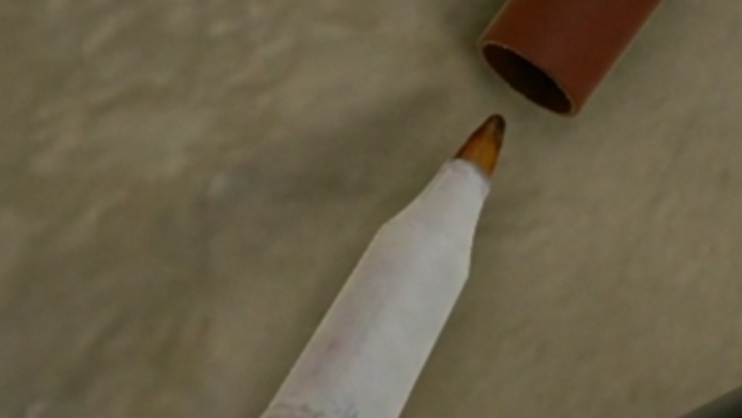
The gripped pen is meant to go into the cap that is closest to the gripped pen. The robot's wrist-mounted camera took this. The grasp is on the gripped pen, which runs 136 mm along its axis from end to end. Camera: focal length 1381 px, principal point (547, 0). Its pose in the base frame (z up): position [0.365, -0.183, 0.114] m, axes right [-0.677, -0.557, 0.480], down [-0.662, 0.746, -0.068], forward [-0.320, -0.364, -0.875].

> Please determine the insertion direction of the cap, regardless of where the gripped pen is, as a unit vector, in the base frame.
[0.00, -1.00, 0.03]
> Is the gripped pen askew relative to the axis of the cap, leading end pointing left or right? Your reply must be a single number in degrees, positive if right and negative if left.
-6
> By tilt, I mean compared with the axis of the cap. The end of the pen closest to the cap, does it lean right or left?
It leans left.
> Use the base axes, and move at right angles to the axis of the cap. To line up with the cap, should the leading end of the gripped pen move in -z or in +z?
+z
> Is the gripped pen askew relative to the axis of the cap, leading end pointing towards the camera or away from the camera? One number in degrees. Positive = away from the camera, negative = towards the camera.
24
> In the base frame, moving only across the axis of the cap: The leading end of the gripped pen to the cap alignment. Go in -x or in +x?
+x
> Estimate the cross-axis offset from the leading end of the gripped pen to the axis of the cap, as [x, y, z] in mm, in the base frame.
[0.7, 0.0, 1.6]
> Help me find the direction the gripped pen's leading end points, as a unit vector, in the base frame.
[-0.05, -0.92, -0.39]
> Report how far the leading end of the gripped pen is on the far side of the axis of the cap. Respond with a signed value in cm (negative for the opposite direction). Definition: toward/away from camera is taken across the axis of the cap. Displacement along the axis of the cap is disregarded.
0.18
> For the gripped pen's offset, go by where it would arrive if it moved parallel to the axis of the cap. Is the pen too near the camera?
No
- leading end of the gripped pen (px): (499, 117)
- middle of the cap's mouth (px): (527, 79)
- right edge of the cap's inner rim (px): (570, 111)
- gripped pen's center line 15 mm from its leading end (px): (427, 246)
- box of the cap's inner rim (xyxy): [483, 43, 571, 113]
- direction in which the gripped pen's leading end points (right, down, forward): [0.36, -0.62, 0.70]
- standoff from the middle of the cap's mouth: 0.37 cm
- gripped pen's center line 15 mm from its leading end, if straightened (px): (394, 257)
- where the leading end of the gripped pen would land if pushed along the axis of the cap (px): (524, 84)
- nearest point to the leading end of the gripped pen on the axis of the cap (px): (501, 112)
